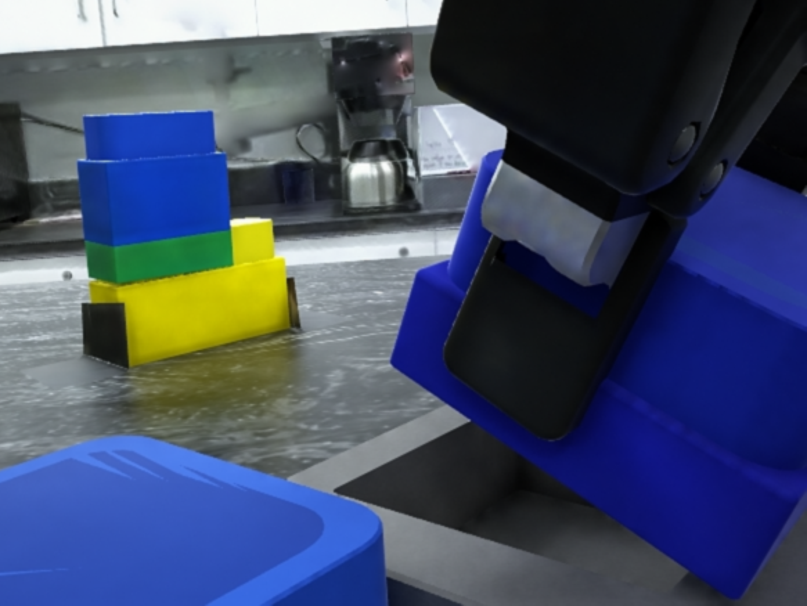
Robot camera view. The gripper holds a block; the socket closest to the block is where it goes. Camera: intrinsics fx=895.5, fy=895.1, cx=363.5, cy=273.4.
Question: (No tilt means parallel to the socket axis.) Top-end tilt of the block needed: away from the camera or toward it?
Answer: The top end needs tilting 14° away from the camera.
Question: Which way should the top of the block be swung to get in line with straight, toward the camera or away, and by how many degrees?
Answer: Away from the camera, 14°
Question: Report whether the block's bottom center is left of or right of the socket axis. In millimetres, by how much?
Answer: Right, 10.8 mm
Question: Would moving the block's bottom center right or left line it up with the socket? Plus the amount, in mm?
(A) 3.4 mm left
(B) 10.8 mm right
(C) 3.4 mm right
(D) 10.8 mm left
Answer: D
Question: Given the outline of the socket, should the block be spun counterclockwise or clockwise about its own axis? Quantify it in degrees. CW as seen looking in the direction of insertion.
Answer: Clockwise, 1°
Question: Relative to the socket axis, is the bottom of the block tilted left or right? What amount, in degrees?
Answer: Left, 21°
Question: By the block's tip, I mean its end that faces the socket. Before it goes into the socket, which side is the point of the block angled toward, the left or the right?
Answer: It's angled toward the left.
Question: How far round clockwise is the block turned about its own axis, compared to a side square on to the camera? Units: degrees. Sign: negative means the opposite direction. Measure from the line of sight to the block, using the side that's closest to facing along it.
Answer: 15
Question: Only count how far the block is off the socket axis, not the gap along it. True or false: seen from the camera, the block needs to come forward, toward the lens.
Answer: False
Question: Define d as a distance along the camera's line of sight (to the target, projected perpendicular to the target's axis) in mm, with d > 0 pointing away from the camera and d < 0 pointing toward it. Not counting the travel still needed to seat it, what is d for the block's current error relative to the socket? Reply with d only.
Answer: -6.7
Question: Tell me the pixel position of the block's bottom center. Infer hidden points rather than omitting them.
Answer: [630, 403]
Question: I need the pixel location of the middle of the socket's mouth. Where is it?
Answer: [571, 470]
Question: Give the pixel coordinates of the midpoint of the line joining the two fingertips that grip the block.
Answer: [587, 365]
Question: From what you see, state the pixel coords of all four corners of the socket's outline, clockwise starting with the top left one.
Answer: [329, 491], [515, 398], [806, 450], [666, 594]
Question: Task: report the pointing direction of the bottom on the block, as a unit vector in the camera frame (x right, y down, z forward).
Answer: [-0.23, 0.86, 0.45]
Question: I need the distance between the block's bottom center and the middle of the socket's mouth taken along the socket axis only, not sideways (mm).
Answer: 15.5 mm
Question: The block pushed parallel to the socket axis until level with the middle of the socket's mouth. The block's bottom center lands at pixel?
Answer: [632, 486]
